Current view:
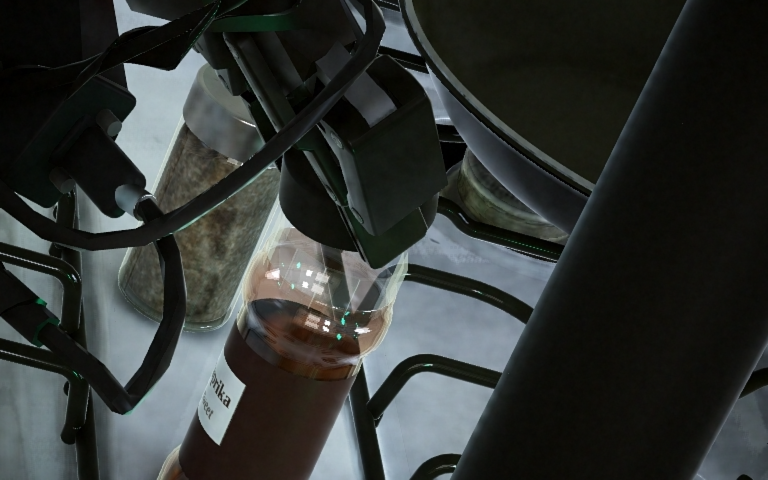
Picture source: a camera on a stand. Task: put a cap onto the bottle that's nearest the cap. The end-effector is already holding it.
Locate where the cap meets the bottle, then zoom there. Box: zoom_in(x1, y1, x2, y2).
zoom_in(190, 50, 480, 340)
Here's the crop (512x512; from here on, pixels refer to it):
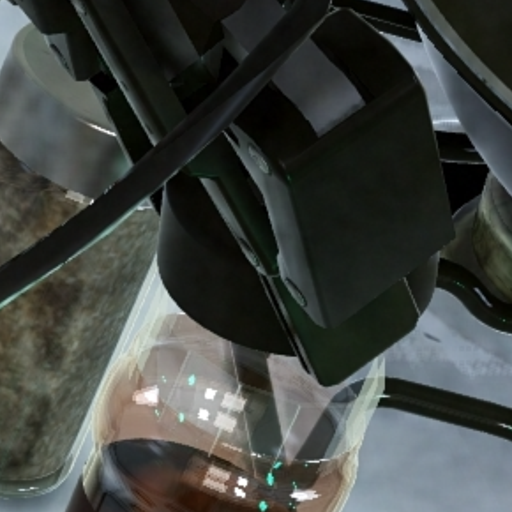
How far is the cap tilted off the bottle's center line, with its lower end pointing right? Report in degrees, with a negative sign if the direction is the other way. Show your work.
Lower end at x=296, y=265
10 mm back along its center line: x=301, y=222
If it were straight, that would be at x=316, y=220
The difference has a component of 12.9 px left
At about 5.67 px/mm, that's 12.9 / 5.67 = 2.3 mm
Its back end leans asin(2.3 / 10) = 13° that way, so its lower end points right
=> +13
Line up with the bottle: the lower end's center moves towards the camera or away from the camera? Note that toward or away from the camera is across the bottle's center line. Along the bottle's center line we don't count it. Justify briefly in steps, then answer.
Lower end at x=296, y=265, bottle at x=272, y=334
Gap along the axis ≈ 11.3 mm
Pushed straight on, it lands at x=273, y=316
Its miss has a component of 16.6 px away from the camera
Scale that way ≈ 2.69 px/mm
Offset = 16.6 / 2.69 = 6.2 mm
=> towards
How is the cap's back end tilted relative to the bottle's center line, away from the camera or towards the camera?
towards
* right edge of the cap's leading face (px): x=432, y=299
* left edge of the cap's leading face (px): x=162, y=232
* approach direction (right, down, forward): [-0.36, 0.80, 0.48]
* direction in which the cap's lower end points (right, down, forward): [-0.10, 0.75, 0.65]
